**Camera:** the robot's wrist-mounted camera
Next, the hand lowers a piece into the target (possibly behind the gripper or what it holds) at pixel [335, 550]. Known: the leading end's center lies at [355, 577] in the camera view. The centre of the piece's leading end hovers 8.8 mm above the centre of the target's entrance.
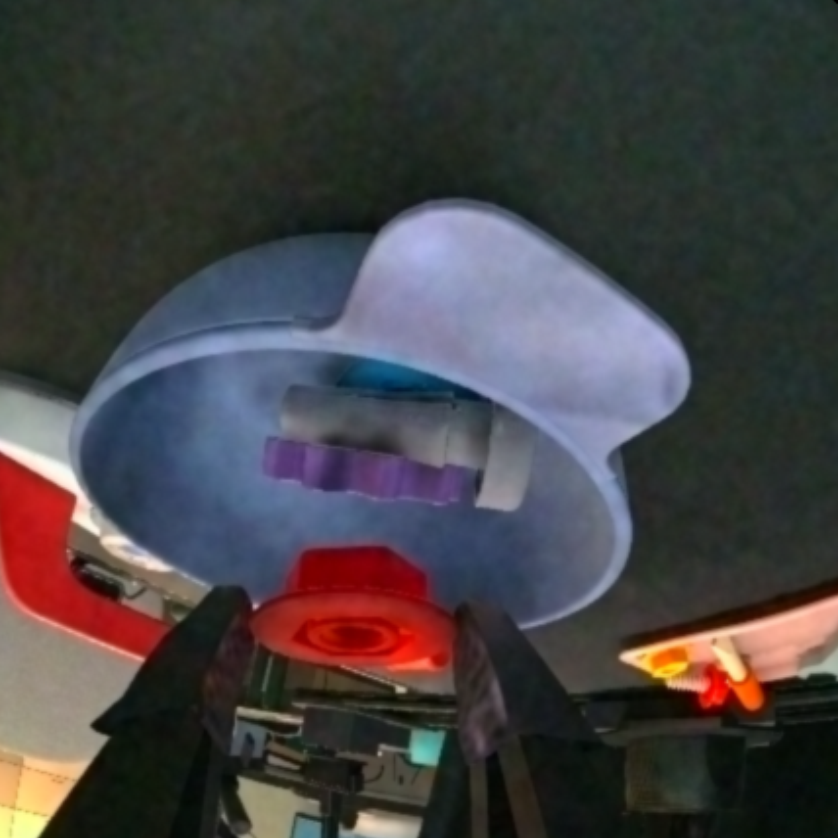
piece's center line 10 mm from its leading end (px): [353, 627]
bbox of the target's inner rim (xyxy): [84, 352, 615, 631]
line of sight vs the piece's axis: 64°
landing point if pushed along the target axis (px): [363, 535]
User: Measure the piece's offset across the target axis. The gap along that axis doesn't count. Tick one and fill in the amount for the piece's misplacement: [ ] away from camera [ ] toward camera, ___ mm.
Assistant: Toward camera, 10.3 mm
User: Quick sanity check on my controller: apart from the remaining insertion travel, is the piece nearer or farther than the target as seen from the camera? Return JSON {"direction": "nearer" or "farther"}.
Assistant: {"direction": "nearer"}
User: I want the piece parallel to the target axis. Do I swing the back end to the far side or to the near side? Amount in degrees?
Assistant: far side, 7°
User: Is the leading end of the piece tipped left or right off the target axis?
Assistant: left
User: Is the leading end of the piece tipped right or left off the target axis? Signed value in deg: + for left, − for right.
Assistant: 8
